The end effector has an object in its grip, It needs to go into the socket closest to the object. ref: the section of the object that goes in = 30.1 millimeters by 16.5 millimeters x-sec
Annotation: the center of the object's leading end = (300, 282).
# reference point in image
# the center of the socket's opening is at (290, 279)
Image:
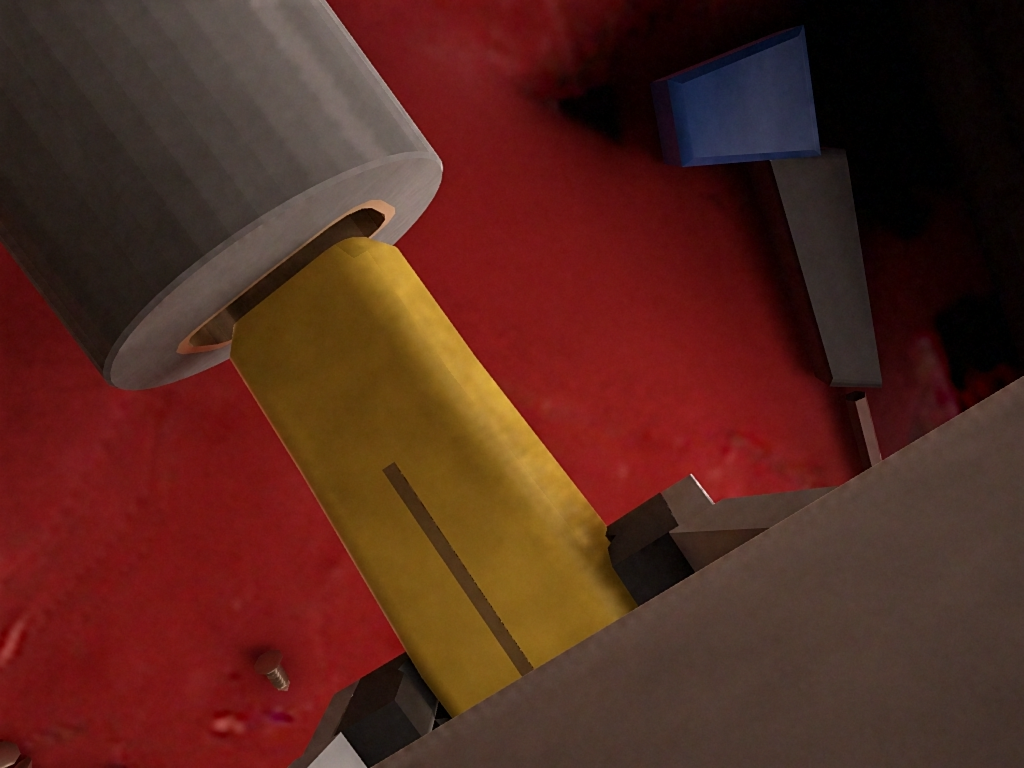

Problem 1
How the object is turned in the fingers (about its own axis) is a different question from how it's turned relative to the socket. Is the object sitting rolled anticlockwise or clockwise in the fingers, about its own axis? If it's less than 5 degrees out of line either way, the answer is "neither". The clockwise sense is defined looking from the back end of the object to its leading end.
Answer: Anticlockwise

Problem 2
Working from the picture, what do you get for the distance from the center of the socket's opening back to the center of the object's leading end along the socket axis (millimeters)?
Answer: 1.7

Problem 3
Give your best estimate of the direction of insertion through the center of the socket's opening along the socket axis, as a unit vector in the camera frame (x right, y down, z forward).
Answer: [-0.59, -0.81, -0.04]

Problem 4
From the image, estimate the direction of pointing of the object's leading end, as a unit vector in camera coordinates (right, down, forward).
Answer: [-0.55, -0.83, -0.04]

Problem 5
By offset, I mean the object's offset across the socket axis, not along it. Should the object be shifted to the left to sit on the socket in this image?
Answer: Yes

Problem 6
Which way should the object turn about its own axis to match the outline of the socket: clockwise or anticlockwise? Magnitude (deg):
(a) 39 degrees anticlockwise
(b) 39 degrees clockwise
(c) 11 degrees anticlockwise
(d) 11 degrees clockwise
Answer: d

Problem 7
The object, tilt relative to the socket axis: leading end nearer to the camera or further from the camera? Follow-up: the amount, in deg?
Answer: 1 degree nearer

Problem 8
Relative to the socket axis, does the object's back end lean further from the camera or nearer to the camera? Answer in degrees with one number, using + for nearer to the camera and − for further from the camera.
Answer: -1

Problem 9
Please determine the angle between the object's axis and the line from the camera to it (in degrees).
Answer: 78

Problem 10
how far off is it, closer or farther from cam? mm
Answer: closer, 2.3 mm

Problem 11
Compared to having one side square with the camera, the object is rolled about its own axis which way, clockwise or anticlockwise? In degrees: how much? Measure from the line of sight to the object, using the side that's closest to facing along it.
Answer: 27 degrees anticlockwise

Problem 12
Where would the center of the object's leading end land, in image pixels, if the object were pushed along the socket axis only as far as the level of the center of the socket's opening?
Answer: (293, 272)

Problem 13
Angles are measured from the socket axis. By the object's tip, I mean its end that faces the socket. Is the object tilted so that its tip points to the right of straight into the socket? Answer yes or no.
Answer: yes

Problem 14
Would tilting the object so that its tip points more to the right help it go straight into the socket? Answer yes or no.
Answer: no

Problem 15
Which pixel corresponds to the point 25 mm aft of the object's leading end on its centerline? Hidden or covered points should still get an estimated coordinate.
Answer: (401, 432)

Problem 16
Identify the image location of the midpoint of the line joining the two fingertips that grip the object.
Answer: (541, 621)
